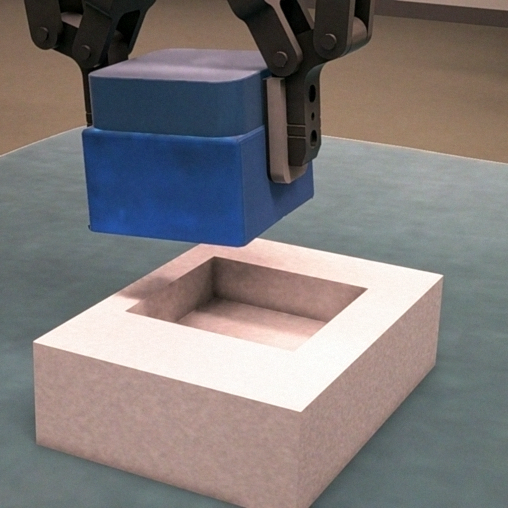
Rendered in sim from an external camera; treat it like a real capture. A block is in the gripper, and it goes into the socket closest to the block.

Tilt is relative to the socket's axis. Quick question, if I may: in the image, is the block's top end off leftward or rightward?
It is off 4° leftward.
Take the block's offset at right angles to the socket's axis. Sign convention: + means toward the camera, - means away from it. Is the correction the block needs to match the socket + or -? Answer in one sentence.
The correction is +.
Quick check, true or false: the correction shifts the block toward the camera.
True
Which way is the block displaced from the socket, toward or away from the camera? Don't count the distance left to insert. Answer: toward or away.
away
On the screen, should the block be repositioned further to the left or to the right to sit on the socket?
It should be repositioned further to the right.
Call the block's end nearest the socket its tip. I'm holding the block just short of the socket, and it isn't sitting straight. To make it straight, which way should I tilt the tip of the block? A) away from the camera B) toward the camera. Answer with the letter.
A
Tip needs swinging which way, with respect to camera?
Away from the camera.
